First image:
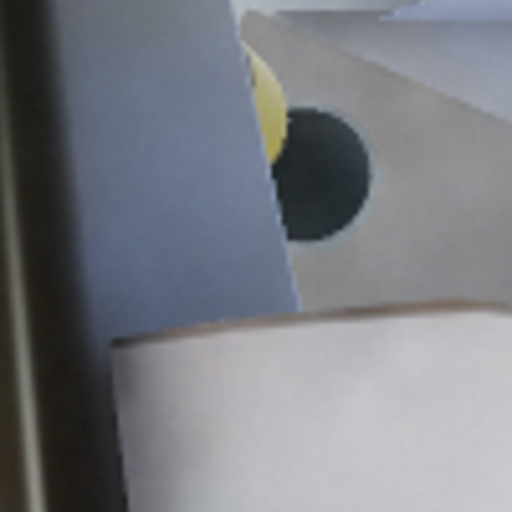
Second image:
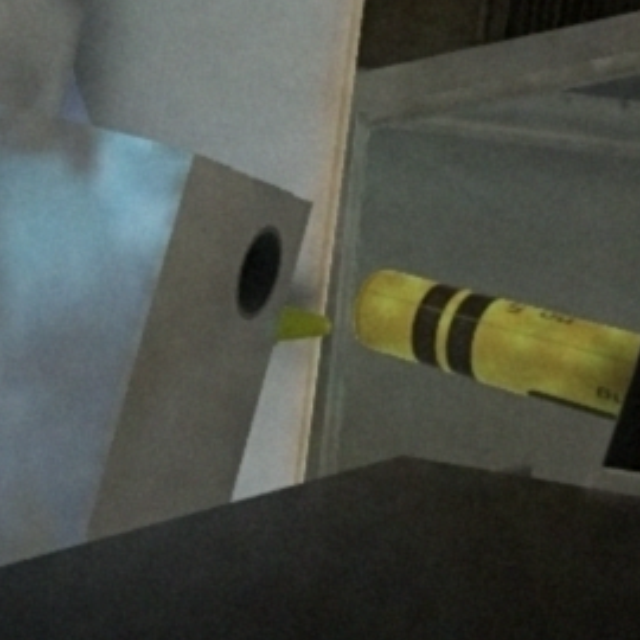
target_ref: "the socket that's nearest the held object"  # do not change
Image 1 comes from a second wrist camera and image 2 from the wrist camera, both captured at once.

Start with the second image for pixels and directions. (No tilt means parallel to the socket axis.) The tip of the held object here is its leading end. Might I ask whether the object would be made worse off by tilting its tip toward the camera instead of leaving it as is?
No

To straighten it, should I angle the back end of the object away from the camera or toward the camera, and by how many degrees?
Away from the camera, 13 degrees

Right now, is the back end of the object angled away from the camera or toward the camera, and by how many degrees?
Toward the camera, 13 degrees

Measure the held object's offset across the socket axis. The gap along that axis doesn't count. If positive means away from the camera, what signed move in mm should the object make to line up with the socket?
+4.4 mm

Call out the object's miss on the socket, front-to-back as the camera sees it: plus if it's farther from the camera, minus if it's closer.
-4.4 mm
